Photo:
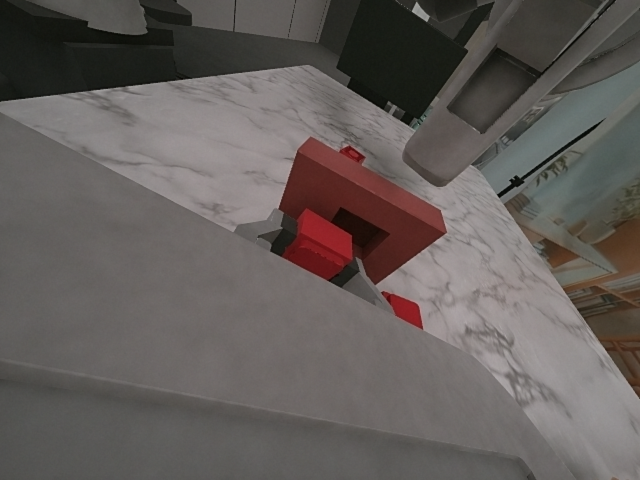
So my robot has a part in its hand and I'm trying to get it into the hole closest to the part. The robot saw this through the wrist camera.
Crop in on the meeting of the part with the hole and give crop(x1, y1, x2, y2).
crop(200, 130, 430, 360)
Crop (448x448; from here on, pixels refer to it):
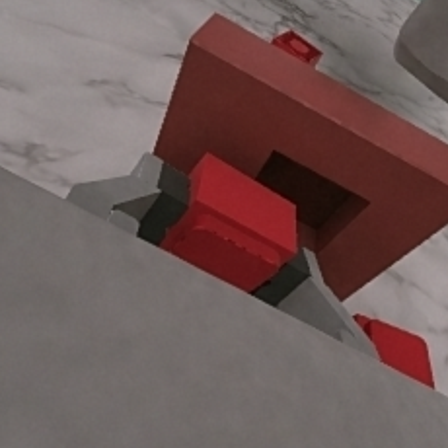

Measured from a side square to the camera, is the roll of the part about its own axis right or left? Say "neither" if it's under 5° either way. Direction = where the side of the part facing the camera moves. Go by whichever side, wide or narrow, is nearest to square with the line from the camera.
right

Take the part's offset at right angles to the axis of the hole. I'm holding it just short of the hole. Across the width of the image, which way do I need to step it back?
To the right.

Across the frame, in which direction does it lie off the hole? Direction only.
left

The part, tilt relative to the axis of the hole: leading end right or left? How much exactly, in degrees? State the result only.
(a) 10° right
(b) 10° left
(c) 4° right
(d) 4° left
b

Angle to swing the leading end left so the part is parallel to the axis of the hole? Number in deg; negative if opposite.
-10

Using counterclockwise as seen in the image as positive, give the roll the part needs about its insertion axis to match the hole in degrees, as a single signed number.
11

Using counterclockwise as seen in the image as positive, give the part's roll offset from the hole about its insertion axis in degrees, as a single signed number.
-11

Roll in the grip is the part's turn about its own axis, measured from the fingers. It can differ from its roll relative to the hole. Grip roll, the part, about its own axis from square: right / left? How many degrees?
left, 2°

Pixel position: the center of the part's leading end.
(223, 209)

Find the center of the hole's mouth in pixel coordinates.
(295, 210)

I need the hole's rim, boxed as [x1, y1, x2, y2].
[230, 149, 371, 259]

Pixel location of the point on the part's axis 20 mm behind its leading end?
(215, 260)

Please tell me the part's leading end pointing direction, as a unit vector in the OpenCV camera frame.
[0.09, -0.71, 0.70]

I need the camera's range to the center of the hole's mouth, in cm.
12.2 cm

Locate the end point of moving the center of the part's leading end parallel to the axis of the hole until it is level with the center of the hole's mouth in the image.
(229, 197)
